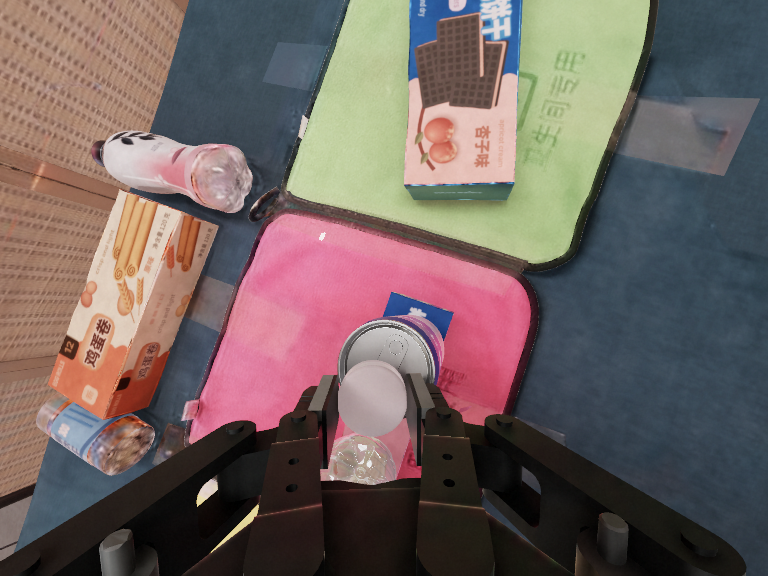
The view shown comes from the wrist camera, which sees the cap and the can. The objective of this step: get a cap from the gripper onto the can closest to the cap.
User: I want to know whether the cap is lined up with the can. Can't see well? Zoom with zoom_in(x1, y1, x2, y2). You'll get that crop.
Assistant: zoom_in(250, 250, 500, 500)
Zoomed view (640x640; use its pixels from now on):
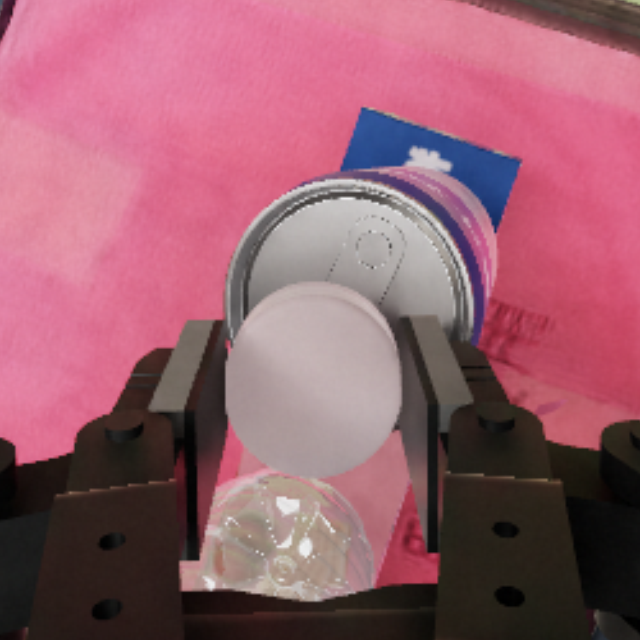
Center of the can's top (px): [346, 305]
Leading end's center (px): [315, 365]
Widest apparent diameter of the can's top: 219 px
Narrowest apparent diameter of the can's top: 206 px
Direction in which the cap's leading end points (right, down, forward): [-0.01, 0.05, 1.00]
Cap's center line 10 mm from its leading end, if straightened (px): [301, 378]
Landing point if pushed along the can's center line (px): [323, 357]

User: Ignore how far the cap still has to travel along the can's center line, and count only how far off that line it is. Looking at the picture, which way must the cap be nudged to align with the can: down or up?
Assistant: Up

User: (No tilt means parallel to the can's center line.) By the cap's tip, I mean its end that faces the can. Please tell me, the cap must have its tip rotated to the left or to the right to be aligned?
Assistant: To the right.

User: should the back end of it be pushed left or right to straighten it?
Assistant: left

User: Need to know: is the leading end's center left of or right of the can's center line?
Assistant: Left
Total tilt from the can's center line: 13.0°
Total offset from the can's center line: 11.7 mm
